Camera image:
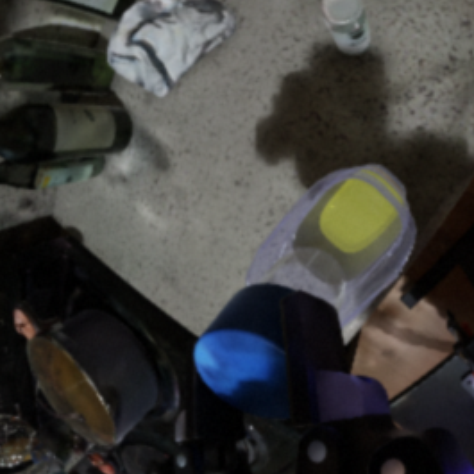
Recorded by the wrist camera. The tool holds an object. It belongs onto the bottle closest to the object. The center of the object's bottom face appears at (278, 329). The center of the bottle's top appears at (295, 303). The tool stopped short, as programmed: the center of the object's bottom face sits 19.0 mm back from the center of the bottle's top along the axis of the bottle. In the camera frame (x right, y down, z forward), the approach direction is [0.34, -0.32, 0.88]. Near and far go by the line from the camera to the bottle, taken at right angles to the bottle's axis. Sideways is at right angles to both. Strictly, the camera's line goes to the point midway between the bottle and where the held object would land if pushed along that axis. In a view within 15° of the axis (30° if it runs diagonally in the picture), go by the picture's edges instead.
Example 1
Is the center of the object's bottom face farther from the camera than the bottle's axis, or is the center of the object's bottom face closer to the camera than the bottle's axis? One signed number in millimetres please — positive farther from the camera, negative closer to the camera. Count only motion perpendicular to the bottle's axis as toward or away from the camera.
2.4
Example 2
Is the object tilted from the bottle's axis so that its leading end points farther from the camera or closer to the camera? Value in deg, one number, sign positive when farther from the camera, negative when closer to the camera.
-9.7
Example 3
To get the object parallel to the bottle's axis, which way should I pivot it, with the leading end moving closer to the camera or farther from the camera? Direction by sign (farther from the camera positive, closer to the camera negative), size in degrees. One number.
9.7
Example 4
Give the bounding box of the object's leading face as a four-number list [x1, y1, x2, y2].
[228, 281, 333, 369]
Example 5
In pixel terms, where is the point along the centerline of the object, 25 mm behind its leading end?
(252, 377)
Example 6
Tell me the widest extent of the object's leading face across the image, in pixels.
112 px
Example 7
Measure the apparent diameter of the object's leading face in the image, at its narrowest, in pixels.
79 px
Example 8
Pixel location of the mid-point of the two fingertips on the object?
(255, 324)
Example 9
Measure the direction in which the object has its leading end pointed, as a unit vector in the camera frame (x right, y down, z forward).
[0.35, -0.49, 0.80]
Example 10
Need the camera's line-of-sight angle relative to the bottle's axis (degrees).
29.8°
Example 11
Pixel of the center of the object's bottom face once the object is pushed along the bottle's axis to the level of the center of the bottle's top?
(293, 307)
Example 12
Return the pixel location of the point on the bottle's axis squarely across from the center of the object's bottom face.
(280, 324)
